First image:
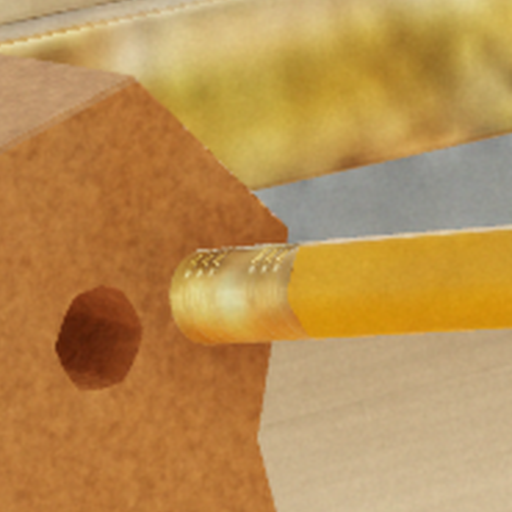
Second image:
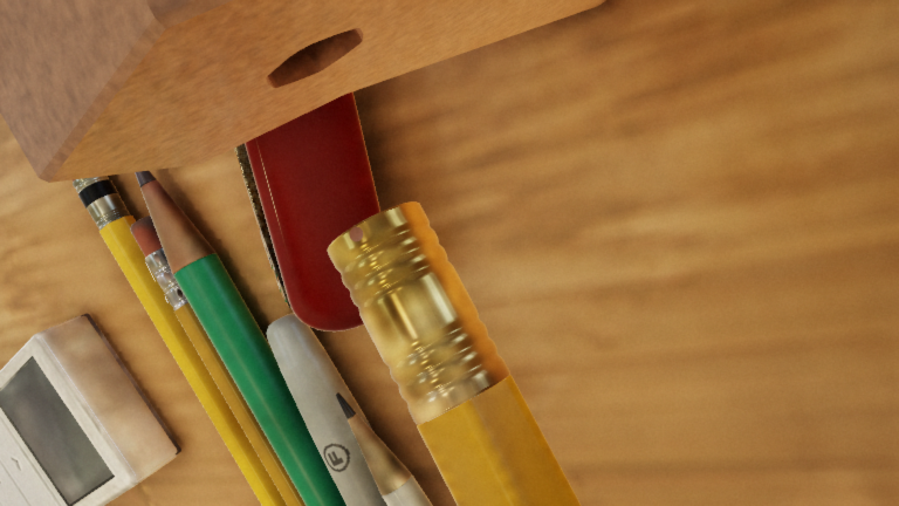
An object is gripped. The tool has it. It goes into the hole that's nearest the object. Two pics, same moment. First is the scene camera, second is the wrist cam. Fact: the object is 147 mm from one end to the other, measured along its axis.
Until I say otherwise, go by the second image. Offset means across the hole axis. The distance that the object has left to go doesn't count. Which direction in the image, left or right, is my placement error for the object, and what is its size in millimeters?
Left, 2.2 mm

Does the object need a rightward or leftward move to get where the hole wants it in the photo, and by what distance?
Rightward, 2.2 mm

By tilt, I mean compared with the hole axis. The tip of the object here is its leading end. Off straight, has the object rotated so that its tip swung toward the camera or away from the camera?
Away from the camera

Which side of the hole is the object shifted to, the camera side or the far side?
The camera side, 4.8 mm.
